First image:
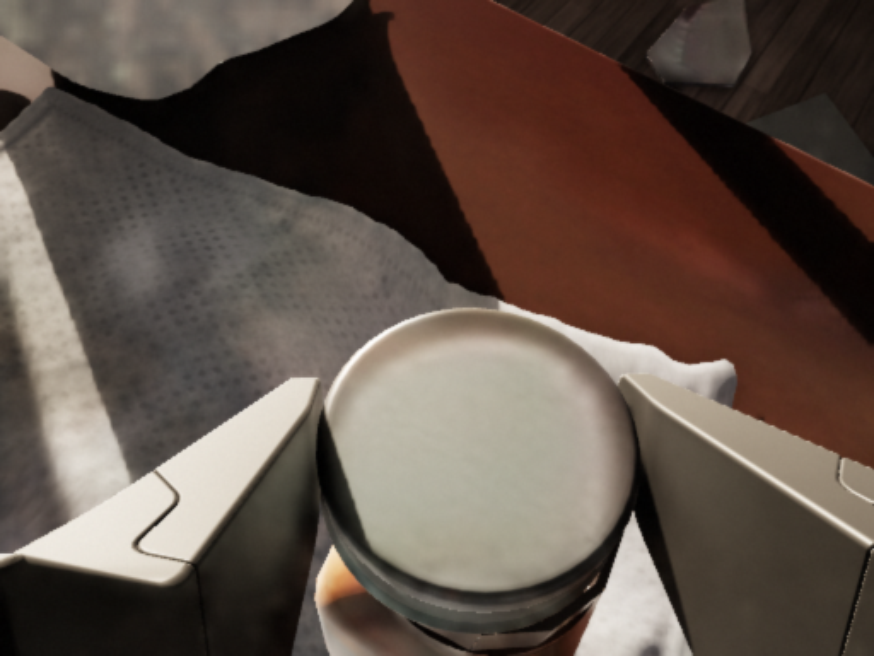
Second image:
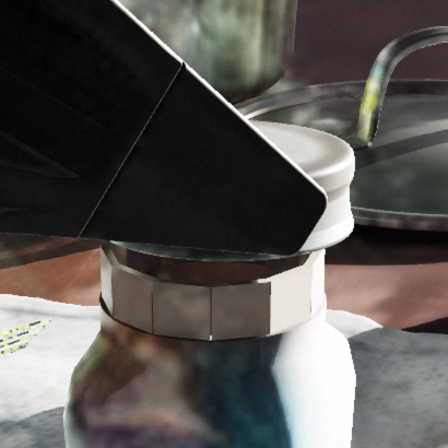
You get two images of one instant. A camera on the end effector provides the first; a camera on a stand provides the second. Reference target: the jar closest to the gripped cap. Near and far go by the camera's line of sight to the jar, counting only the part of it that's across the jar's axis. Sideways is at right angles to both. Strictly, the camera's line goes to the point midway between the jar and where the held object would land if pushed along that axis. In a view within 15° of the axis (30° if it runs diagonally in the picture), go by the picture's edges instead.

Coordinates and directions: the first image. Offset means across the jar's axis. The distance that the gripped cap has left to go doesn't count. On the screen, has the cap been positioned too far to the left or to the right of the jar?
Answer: It has been positioned too far to the left.
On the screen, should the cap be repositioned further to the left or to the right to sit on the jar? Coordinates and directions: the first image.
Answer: It should be repositioned further to the right.
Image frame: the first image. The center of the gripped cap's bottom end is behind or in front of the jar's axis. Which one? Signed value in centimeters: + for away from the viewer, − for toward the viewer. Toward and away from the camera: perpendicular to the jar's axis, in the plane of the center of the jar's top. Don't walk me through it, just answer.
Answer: 0.08
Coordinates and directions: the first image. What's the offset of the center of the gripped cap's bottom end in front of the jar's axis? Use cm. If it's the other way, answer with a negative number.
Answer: -0.08
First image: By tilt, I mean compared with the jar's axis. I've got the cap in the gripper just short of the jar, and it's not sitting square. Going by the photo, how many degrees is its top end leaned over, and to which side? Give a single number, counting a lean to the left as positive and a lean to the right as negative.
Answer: 4°
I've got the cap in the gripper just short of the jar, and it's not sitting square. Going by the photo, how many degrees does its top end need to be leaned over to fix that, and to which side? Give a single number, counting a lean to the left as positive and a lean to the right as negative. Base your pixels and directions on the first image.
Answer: -4°
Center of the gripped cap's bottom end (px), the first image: (471, 478)
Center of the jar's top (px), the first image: (499, 503)
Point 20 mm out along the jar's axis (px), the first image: (528, 440)
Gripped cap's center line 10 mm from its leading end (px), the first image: (477, 446)
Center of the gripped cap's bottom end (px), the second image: (224, 224)
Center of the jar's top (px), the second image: (212, 245)
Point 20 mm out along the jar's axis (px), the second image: (212, 124)
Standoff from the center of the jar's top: 0.20 cm
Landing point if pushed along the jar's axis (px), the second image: (224, 235)
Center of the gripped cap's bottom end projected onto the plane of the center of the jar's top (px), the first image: (469, 483)
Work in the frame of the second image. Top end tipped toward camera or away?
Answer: away
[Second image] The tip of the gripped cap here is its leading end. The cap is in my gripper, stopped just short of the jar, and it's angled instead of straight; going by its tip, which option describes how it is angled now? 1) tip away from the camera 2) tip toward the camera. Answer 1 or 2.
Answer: 2
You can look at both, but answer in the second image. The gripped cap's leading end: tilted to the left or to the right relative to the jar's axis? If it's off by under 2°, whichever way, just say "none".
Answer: none
